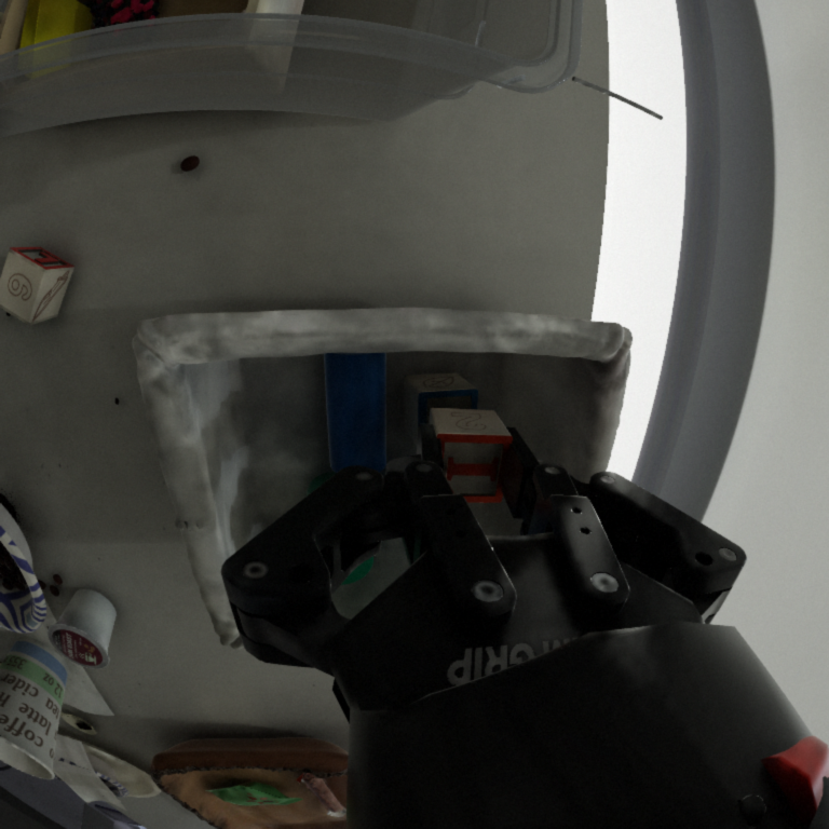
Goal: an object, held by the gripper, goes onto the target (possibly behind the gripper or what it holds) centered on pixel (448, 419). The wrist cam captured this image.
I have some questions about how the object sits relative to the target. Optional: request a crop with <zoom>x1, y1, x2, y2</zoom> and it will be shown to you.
<zoom>400, 350, 550, 500</zoom>
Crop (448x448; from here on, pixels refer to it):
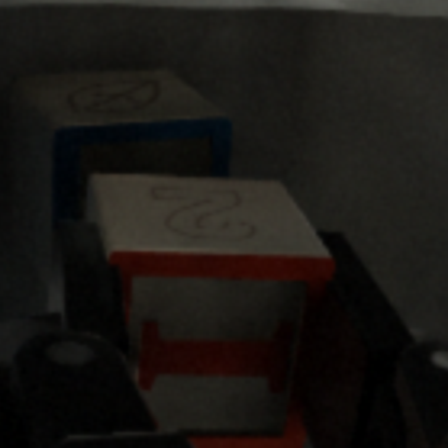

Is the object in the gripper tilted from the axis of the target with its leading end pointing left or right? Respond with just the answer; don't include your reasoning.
right

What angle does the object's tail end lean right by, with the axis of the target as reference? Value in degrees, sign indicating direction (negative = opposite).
-12

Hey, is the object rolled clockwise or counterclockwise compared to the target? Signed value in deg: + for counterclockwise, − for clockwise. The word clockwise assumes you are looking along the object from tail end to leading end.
-3

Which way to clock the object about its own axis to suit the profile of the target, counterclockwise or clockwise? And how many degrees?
counterclockwise, 3°

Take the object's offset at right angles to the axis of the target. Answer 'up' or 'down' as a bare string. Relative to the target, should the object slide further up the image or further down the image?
up

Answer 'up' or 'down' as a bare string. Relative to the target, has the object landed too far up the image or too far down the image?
down

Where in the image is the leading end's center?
(177, 269)

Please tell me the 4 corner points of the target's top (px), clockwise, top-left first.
(53, 128), (234, 115), (223, 283), (51, 303)

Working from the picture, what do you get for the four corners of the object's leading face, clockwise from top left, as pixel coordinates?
(88, 172), (283, 180), (258, 358), (74, 354)

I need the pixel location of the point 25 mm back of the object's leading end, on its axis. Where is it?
(204, 345)

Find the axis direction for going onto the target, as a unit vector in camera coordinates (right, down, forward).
[-0.25, -0.35, 0.90]

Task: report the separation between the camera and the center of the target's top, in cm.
19.6 cm

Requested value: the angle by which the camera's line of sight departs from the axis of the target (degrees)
29°

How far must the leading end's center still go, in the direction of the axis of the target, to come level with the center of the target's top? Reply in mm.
14.1 mm

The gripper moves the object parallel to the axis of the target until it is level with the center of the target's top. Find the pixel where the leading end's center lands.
(147, 233)

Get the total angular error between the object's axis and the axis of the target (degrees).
12°
